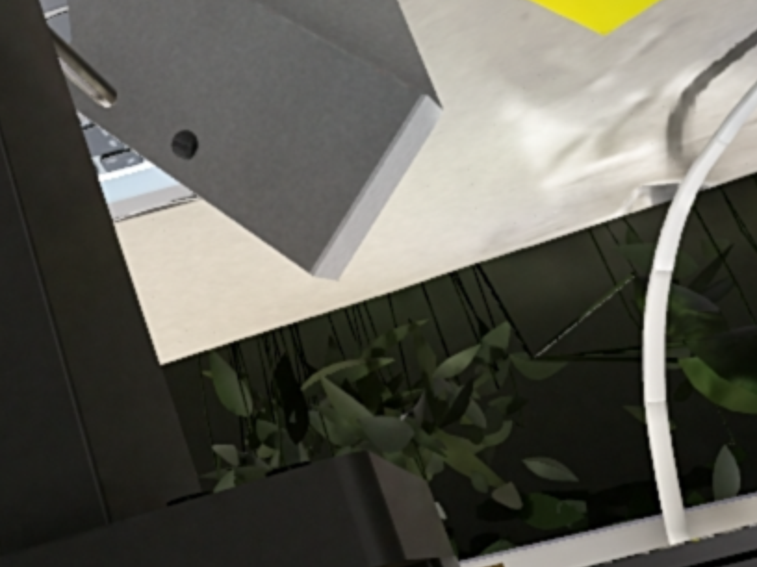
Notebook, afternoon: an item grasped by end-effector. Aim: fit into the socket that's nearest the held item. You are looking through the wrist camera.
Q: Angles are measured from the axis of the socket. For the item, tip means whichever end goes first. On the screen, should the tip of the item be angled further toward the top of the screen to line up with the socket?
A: Yes
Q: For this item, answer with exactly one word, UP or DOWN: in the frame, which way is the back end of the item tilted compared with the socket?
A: UP
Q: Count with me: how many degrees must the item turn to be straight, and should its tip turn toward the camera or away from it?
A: 3 degrees, toward the camera.
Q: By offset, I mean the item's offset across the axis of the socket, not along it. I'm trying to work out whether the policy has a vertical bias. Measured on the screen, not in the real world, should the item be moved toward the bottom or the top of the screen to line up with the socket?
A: Bottom
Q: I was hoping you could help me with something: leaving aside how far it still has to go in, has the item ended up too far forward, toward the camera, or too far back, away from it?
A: back
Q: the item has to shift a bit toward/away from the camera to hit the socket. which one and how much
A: toward, 6.5 mm
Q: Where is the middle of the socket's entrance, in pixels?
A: (185, 145)
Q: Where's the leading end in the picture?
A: (115, 104)
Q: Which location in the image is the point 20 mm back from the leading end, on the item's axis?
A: (75, 67)
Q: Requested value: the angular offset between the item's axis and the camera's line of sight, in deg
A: 28°
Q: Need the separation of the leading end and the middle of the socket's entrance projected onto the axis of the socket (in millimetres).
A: 21.1 mm
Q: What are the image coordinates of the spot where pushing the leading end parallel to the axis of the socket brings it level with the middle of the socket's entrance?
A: (162, 123)
